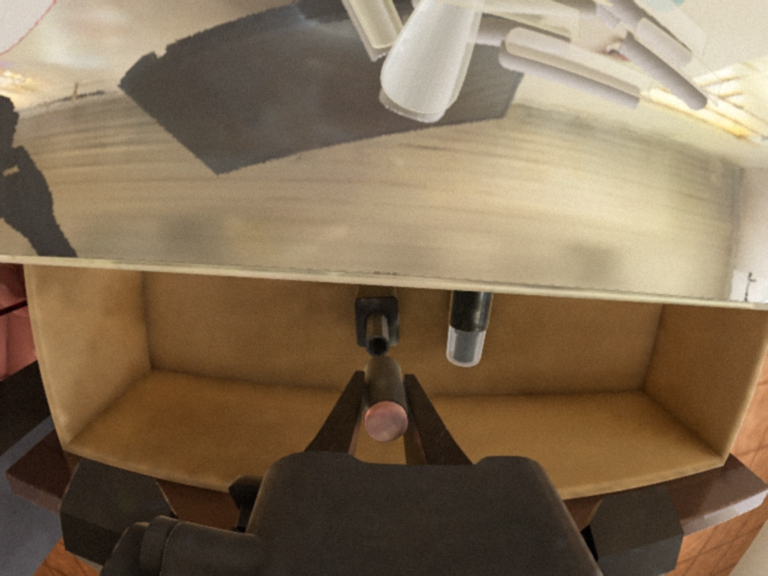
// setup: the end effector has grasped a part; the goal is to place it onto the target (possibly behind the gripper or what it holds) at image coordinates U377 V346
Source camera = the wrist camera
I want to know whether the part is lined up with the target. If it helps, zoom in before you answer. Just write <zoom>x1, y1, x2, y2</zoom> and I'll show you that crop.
<zoom>310, 290, 440, 420</zoom>
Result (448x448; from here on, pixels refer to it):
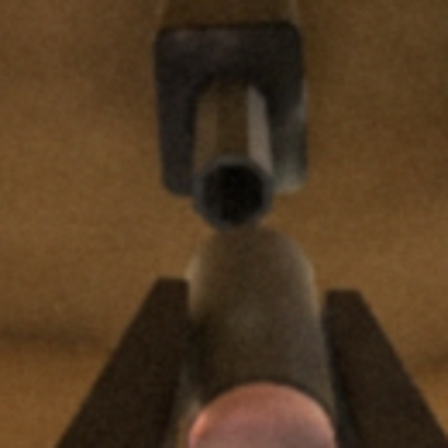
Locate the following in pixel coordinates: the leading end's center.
(249, 283)
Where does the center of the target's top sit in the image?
(232, 193)
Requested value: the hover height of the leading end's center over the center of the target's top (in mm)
24.5 mm
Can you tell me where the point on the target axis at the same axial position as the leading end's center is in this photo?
(233, 260)
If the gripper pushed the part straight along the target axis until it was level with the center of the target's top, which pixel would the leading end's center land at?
(246, 215)
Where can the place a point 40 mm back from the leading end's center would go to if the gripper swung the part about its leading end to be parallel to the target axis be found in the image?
(256, 440)
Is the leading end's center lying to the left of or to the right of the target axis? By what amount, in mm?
Right, 2.0 mm
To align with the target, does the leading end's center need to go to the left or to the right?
Left
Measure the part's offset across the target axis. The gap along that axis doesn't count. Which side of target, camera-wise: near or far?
Far.
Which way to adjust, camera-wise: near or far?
Near.
